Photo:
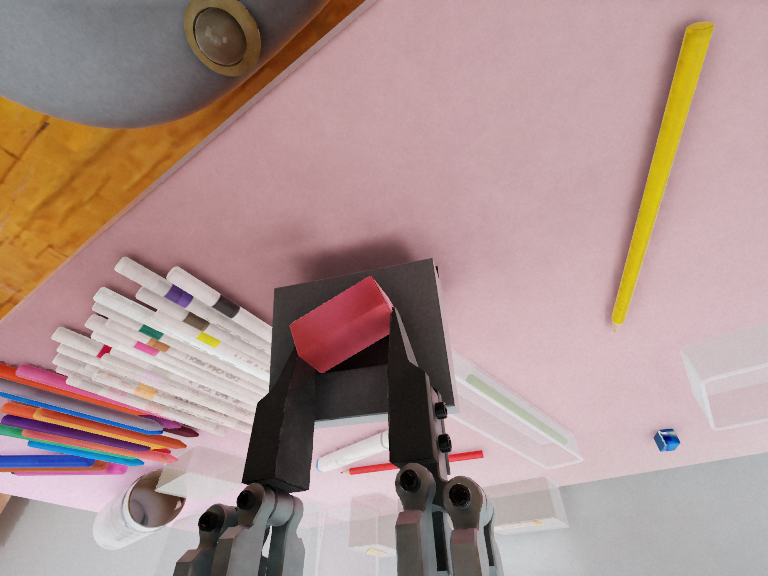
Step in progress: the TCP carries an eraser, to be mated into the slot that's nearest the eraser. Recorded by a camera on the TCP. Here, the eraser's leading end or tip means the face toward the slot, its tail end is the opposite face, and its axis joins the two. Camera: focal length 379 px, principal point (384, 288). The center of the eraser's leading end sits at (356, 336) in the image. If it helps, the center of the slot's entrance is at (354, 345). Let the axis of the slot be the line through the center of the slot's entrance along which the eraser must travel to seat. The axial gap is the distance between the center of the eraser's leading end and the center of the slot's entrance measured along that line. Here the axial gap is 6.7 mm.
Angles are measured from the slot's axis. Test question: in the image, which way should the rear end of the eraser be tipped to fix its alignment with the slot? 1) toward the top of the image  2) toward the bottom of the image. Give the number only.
2
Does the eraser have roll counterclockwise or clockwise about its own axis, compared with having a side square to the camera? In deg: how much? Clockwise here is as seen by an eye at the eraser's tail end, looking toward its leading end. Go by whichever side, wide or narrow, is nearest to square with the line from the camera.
19° clockwise
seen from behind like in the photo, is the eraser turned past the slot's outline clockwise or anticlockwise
anticlockwise
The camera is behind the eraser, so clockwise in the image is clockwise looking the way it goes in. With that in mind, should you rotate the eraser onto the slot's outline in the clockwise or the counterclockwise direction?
Rotate it in the clockwise direction.
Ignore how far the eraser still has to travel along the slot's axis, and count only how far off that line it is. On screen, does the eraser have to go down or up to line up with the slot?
Down
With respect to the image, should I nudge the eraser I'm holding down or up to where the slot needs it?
down
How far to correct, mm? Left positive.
2.9 mm
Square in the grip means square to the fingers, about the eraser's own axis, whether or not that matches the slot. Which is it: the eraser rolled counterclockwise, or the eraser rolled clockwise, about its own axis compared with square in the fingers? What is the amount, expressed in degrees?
20° counterclockwise
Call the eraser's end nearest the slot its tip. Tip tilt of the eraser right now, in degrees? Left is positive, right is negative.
-7°
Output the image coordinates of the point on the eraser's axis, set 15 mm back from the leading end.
(340, 320)
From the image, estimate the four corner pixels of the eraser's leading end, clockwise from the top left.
(312, 345), (389, 298), (404, 326), (321, 375)
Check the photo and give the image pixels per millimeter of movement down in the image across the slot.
2.2
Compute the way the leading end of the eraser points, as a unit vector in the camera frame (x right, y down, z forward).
[0.37, 0.50, 0.78]
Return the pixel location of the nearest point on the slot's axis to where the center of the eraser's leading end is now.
(349, 341)
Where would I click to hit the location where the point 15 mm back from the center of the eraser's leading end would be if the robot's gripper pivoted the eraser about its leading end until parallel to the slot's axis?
(344, 325)
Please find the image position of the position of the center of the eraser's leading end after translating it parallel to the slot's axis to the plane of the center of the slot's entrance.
(361, 340)
